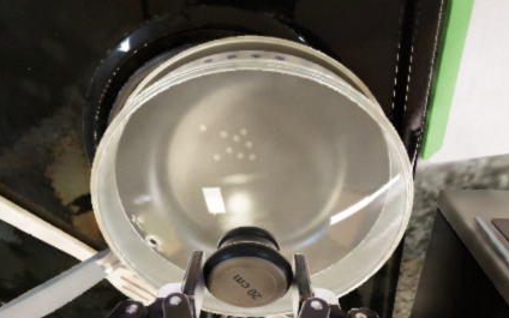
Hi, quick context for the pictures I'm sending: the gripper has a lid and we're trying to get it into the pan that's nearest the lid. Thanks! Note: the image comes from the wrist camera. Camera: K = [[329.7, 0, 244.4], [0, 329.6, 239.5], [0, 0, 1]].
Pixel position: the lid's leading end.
(250, 200)
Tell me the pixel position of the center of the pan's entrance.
(250, 198)
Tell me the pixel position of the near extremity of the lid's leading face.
(255, 50)
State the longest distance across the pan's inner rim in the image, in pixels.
280
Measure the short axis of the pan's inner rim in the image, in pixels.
246
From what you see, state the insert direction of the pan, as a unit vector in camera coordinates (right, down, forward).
[0.03, -0.64, 0.77]
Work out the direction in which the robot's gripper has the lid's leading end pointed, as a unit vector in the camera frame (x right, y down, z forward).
[0.04, -0.68, 0.73]
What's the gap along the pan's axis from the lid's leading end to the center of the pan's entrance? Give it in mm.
8.6 mm
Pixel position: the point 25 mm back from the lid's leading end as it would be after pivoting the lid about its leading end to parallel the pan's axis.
(249, 221)
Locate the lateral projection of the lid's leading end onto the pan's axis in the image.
(250, 204)
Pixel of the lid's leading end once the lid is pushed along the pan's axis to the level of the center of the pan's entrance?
(250, 194)
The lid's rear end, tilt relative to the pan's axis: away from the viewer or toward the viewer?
away
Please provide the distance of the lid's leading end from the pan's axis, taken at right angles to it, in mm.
3.5
